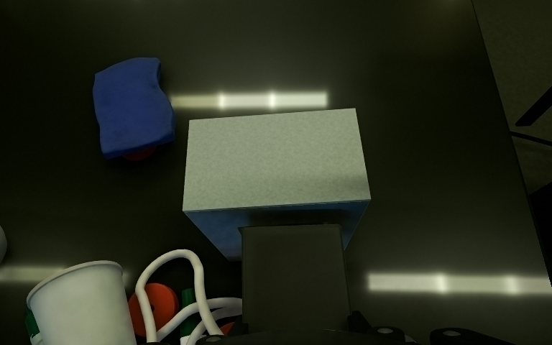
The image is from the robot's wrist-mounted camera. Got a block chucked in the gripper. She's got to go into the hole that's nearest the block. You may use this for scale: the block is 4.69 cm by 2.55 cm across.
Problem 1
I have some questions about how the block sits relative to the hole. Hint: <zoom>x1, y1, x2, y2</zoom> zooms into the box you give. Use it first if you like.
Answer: <zoom>180, 125, 400, 345</zoom>
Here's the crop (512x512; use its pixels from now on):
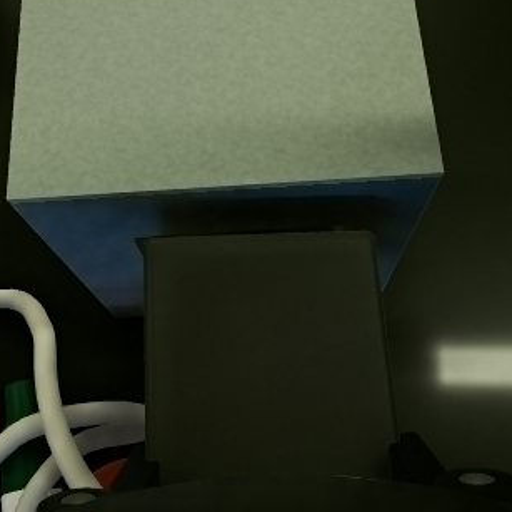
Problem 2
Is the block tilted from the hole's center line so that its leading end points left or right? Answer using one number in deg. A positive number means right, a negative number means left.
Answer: 0
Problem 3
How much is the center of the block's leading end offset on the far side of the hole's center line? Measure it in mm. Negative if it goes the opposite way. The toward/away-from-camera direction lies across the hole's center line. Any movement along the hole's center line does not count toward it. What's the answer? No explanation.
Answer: -27.6
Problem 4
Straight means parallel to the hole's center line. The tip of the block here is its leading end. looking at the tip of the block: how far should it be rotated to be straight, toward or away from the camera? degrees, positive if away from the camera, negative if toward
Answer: +2°
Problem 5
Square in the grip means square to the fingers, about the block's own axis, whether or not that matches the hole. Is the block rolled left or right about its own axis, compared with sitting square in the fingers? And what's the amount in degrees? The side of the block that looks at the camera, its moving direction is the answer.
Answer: right, 7°
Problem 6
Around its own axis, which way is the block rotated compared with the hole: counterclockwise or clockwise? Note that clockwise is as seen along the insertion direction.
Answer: clockwise
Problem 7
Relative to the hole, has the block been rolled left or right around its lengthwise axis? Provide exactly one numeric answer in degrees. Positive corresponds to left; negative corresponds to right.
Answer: -7
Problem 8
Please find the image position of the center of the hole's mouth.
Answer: (240, 248)
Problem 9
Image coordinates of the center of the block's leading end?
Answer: (254, 247)
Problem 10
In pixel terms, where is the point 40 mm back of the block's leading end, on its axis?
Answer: (267, 450)
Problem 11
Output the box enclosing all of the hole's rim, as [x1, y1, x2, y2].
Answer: [132, 224, 345, 268]
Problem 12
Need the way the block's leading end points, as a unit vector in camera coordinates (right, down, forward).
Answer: [-0.05, -0.91, 0.40]
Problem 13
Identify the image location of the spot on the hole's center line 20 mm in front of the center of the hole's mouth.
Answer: (245, 329)
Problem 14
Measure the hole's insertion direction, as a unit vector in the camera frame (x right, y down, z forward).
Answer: [-0.04, -0.90, 0.43]
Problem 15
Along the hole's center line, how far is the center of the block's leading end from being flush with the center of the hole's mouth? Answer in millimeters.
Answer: 7.9 mm
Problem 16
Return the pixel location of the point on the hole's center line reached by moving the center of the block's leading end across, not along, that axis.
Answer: (242, 279)
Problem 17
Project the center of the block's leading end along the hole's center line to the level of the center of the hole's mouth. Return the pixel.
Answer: (252, 212)
